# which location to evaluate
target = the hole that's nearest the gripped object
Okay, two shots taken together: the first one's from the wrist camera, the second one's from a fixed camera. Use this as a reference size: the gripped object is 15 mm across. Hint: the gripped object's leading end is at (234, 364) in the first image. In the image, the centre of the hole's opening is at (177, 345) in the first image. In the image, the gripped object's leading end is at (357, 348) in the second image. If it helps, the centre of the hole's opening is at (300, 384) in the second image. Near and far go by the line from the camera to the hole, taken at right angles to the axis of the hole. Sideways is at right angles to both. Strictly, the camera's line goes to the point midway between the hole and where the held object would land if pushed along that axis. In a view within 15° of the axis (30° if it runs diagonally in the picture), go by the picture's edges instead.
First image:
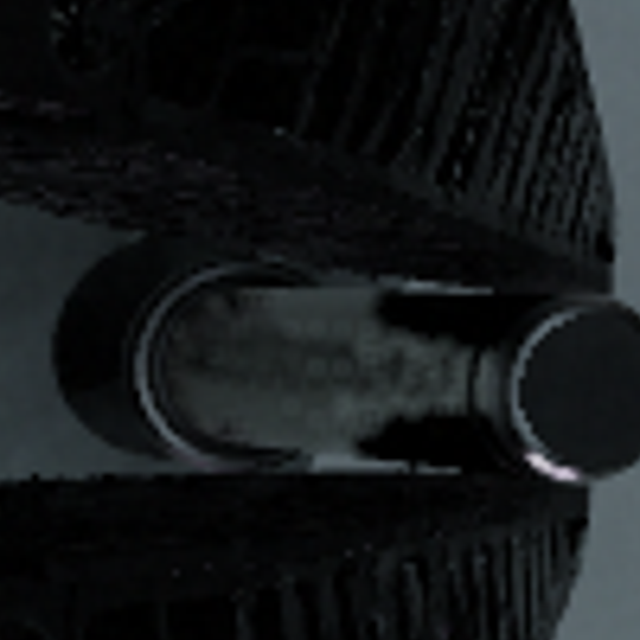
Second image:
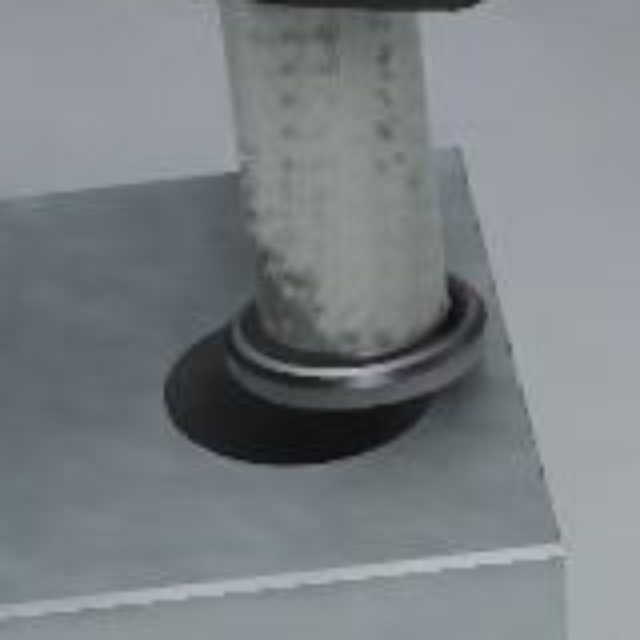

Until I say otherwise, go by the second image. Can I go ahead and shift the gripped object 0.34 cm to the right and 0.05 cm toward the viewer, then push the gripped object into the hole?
Not yet. That move goes the wrong way. Tilt the gripped object's tail end 6.1 deg toward the viewer, pivoting on its leading end. Move the gripped object 0.34 cm to the left and 0.05 cm toward the viewer. Then guide it straight in.

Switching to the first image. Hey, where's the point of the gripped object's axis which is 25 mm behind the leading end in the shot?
(370, 374)

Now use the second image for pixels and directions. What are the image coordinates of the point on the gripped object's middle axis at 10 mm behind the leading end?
(339, 191)

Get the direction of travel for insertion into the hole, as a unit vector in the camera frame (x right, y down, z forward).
[0.11, 0.80, 0.59]

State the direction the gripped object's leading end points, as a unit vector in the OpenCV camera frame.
[0.14, 0.86, 0.50]

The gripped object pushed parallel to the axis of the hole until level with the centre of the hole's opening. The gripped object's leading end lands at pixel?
(359, 374)

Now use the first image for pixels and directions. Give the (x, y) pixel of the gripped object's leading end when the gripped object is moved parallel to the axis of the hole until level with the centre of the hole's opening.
(226, 361)
